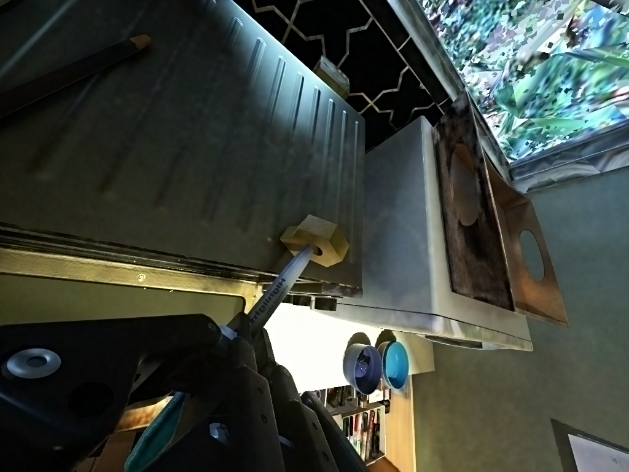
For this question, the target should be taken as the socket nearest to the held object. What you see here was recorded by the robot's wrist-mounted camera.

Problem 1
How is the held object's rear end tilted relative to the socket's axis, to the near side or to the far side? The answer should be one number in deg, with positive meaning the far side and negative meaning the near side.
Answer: 0

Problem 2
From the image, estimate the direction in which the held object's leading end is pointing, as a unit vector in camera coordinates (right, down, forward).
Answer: [0.53, -0.67, 0.52]

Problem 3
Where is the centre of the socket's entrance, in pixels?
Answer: (314, 249)

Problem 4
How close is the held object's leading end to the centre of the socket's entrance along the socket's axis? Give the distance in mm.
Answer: 1.3 mm

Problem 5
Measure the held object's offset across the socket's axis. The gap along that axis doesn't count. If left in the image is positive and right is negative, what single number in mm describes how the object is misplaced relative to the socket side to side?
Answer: +3.9 mm

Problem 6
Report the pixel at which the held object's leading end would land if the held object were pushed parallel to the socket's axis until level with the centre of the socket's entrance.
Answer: (309, 248)

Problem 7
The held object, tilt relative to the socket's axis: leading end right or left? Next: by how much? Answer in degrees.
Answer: 5 deg right

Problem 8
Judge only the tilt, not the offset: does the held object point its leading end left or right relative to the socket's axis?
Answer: Right

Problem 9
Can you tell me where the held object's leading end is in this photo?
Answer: (309, 249)

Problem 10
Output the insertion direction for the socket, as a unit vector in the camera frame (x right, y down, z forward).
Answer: [0.45, -0.73, 0.52]
